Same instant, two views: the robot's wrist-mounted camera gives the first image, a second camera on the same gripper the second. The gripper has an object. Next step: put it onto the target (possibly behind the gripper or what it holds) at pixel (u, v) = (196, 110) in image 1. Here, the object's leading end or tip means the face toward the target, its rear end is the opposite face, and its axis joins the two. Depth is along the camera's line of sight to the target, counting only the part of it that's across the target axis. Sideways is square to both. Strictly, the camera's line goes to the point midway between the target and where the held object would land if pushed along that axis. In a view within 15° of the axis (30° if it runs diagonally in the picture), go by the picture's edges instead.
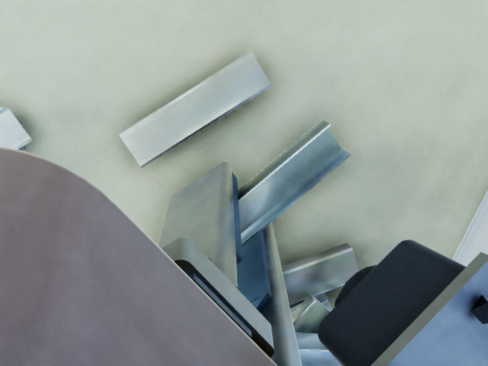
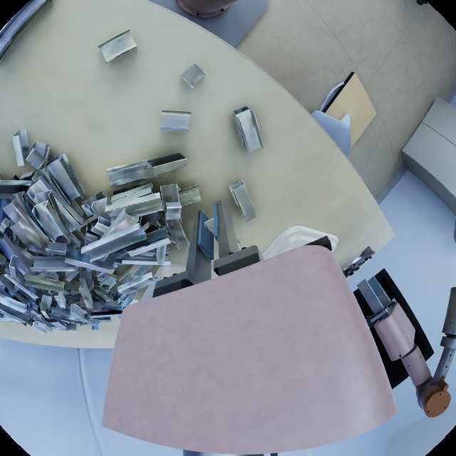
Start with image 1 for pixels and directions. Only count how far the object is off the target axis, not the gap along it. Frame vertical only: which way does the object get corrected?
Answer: Toward the top

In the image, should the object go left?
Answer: Yes

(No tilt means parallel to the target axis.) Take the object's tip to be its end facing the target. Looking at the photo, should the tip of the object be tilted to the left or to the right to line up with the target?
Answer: To the right.

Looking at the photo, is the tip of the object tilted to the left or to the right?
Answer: To the left.

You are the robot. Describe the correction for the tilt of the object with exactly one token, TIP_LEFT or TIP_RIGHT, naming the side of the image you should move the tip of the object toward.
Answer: TIP_RIGHT

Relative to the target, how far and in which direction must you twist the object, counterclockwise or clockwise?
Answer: Twist it 6.9° clockwise.

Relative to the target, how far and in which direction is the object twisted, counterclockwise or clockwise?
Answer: It's twisted 6.9° counterclockwise.

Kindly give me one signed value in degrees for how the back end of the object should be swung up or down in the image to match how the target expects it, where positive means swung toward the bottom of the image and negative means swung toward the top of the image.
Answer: -8.1°

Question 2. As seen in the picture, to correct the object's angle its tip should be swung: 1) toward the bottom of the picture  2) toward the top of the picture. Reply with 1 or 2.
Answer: 1

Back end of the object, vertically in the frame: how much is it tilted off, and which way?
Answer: 8.1°, down
